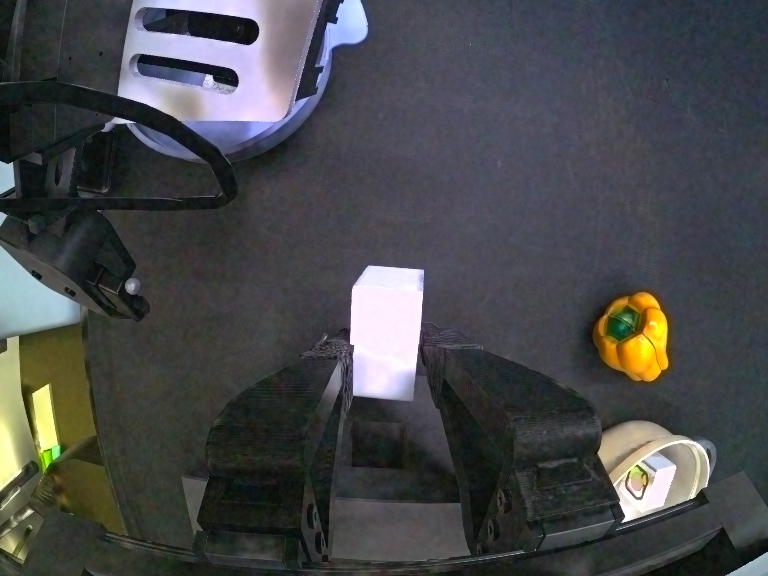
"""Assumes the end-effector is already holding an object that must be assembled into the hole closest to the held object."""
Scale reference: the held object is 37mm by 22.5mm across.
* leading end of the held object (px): [385, 376]
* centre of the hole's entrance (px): [378, 442]
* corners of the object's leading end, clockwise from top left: [364, 354], [415, 359], [412, 404], [348, 397]
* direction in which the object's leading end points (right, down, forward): [-0.06, 0.97, 0.25]
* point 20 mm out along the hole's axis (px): [380, 397]
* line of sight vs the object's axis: 63°
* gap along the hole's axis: 28 mm
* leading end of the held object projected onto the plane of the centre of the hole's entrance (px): [382, 440]
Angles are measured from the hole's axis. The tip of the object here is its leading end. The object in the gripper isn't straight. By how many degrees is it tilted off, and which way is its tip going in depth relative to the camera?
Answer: 8°, tip away from the camera
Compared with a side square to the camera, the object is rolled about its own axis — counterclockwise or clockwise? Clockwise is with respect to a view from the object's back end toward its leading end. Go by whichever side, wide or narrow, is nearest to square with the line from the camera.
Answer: clockwise
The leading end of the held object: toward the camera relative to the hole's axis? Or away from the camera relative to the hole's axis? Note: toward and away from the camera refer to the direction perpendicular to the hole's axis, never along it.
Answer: away
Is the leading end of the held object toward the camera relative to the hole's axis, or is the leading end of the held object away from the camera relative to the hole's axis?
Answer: away
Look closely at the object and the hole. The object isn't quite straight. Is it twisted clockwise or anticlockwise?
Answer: clockwise
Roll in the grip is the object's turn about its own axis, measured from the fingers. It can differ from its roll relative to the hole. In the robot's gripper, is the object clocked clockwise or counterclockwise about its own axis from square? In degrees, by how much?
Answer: clockwise, 8°
